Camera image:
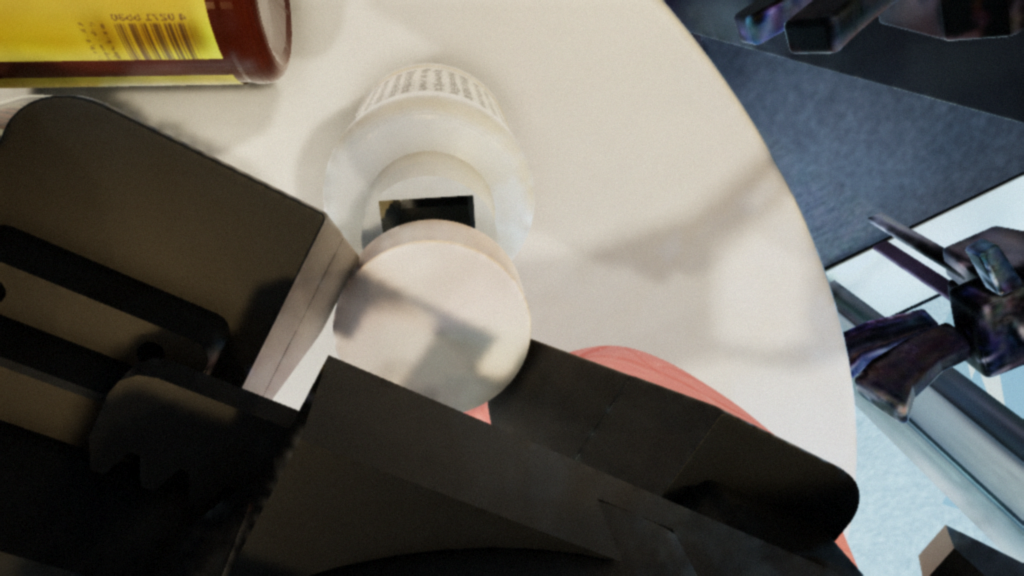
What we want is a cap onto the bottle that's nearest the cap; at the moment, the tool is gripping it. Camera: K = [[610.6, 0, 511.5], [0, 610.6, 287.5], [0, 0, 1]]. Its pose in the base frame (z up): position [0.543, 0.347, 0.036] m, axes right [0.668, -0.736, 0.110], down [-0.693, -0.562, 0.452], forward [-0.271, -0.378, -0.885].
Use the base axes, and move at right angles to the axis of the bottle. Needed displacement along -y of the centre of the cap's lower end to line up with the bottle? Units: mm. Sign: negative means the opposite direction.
-7
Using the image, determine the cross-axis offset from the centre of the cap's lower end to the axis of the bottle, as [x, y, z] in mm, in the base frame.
[7.5, 7.4, 0.0]
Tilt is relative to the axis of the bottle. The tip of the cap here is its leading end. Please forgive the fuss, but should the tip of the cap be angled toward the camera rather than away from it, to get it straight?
Yes
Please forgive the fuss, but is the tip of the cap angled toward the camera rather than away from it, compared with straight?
No
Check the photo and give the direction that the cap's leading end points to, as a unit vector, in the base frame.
[-0.05, -0.06, -1.00]
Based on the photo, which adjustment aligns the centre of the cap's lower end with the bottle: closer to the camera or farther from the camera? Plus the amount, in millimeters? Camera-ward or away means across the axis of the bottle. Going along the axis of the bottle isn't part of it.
closer, 10 mm
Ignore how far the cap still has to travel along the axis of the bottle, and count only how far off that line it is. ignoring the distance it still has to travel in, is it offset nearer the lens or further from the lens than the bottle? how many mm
further from the lens, 10 mm
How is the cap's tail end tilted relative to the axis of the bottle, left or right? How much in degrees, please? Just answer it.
left, 0.7°
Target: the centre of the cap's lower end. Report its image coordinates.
(434, 305)
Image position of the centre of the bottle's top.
(430, 241)
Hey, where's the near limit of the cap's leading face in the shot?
(436, 219)
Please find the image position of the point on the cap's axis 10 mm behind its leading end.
(434, 325)
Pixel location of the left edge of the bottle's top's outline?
(360, 240)
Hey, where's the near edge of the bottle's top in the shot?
(431, 175)
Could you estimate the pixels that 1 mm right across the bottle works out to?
4.4
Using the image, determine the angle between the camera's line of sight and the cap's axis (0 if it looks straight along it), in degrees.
24.1°
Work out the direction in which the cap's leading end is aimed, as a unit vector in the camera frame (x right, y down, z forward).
[-0.10, -0.38, 0.92]
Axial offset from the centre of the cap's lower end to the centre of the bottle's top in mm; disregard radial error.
12 mm
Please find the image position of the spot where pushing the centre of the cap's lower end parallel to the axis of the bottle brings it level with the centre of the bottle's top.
(435, 282)
